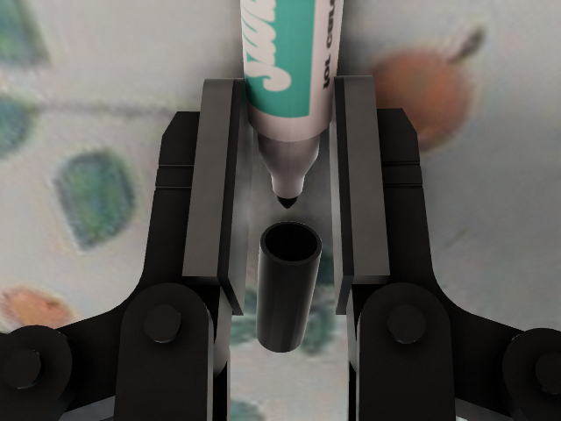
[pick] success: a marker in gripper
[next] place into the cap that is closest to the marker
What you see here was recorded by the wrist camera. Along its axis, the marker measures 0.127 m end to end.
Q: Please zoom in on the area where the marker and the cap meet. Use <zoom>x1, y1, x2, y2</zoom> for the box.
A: <zoom>190, 100, 400, 310</zoom>
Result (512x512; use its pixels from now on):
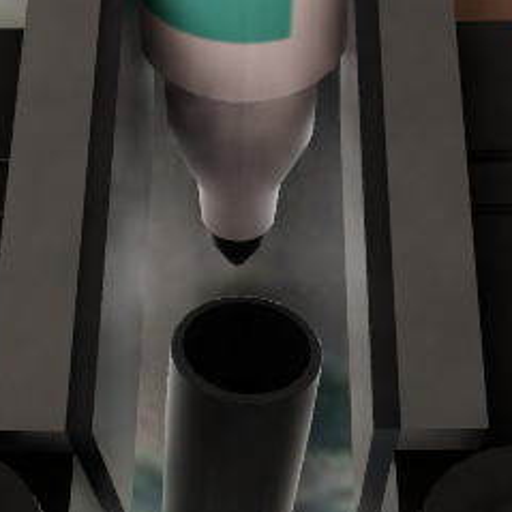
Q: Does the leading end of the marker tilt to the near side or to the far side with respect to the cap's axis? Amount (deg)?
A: 7.6° to the far side
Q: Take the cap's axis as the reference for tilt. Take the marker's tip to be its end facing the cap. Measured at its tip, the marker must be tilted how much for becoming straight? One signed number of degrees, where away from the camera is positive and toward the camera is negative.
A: -7.6°
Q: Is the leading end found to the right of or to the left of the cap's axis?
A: Left
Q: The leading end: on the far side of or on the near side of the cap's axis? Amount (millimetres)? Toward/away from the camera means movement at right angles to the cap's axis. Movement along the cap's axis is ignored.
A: 2.6 mm to the near side
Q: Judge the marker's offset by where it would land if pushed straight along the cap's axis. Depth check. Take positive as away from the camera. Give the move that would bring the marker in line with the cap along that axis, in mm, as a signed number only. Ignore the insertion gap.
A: +2.6
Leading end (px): (237, 259)
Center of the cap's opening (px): (246, 346)
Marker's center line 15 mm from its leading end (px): (239, 140)
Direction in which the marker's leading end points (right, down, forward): [-0.01, 0.65, 0.76]
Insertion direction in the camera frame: [-0.08, 0.74, 0.67]
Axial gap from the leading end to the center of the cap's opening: 13.7 mm
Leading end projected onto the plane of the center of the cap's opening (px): (225, 363)
